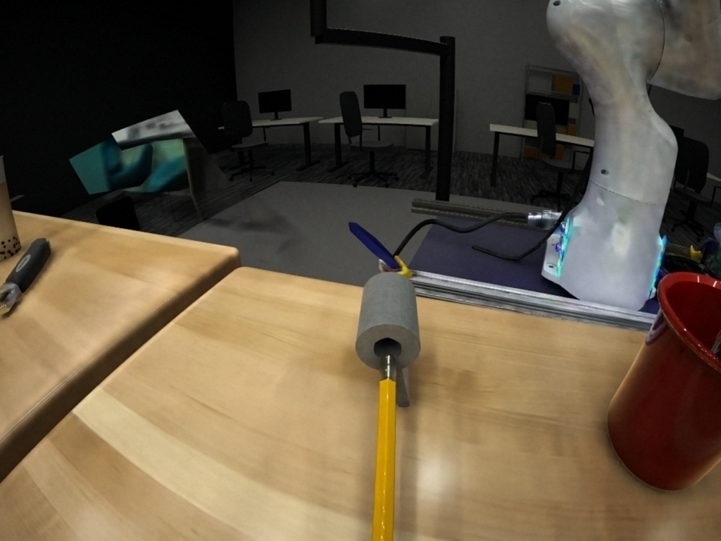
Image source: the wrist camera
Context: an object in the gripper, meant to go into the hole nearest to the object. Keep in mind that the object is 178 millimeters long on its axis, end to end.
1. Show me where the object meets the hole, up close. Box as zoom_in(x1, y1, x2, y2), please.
zoom_in(330, 310, 440, 420)
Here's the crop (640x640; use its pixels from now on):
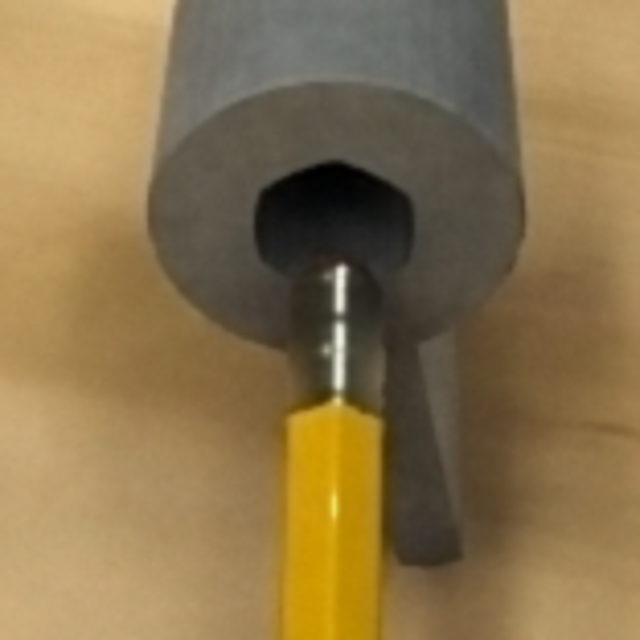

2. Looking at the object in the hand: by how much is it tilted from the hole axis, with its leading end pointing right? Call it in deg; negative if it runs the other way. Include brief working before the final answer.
Leading end at (336, 276)
20 mm back along its center line: (332, 490)
If it were straight, that would be at (330, 468)
The difference has a component of 2.5 px right
At about 14.12 px/mm, that's 2.5 / 14.12 = 0.2 mm
Its back end leans asin(0.2 / 20) = 1° that way, so its leading end points left
So: -1

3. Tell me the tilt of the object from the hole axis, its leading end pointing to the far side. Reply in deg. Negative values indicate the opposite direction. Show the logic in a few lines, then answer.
If it were straight, the object would be seen about 43° from end-on
It's seen about 51° from end-on
Its back end leans 51 - 43 = 8° to the far side, so its leading end points to the near side
So: -8

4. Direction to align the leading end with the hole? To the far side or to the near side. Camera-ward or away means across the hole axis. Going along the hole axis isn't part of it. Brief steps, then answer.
Leading end at (336, 276), hole at (335, 227)
Gap along the axis ≈ 2.1 mm
Pushed straight in, it lands at (337, 258)
Its miss has a component of 30.7 px to the far side
Scale that way ≈ 9.38 px/mm
Offset = 30.7 / 9.38 = 3.3 mm
So: near side
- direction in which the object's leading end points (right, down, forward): [0.07, -0.60, 0.80]
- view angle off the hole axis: 42°
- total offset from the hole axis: 3.3 mm
